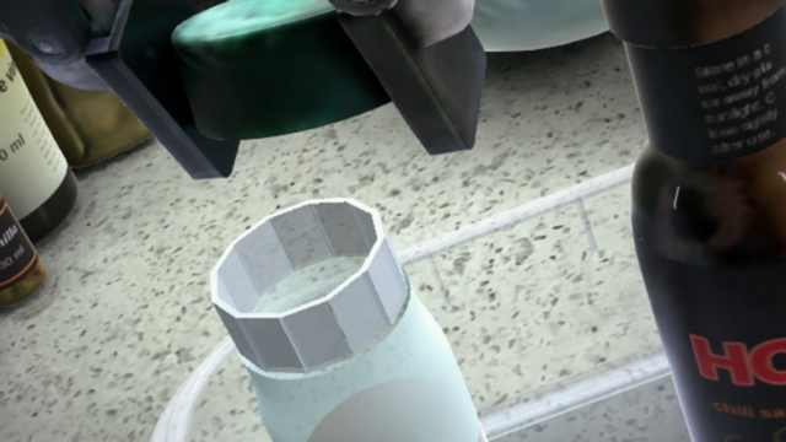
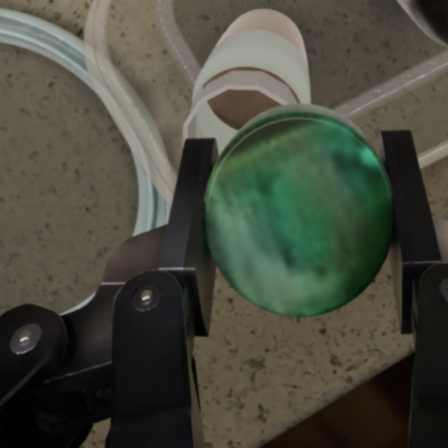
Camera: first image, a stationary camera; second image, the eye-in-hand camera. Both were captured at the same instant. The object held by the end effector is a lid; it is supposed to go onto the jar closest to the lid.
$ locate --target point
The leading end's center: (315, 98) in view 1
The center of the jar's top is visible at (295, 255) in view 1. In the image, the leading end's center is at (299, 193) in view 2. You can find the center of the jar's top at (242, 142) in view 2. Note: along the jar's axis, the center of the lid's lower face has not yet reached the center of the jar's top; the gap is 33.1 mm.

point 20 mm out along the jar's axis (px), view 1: (255, 172)
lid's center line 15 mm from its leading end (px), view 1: (292, 14)
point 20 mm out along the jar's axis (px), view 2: (234, 174)
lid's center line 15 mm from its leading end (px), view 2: (298, 209)
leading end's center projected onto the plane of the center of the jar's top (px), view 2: (300, 136)
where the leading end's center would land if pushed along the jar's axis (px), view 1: (378, 244)
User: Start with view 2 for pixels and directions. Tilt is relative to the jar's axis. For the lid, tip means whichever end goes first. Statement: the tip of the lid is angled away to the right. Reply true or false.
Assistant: true
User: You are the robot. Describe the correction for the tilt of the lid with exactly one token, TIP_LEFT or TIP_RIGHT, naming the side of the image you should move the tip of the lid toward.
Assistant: TIP_LEFT
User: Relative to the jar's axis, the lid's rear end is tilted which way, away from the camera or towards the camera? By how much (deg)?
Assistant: towards, 15°
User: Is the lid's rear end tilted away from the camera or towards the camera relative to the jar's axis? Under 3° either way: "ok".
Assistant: towards
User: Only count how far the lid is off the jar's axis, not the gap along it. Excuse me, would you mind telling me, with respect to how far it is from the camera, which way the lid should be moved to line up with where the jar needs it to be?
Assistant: Farther from the camera
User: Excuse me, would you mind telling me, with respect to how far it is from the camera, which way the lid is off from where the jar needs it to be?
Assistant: Too near the camera
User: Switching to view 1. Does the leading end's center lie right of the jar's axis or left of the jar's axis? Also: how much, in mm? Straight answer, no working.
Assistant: right, 15 mm
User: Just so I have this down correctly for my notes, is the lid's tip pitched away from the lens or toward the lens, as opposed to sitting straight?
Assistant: Toward
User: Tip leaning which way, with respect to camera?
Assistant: Toward the camera.
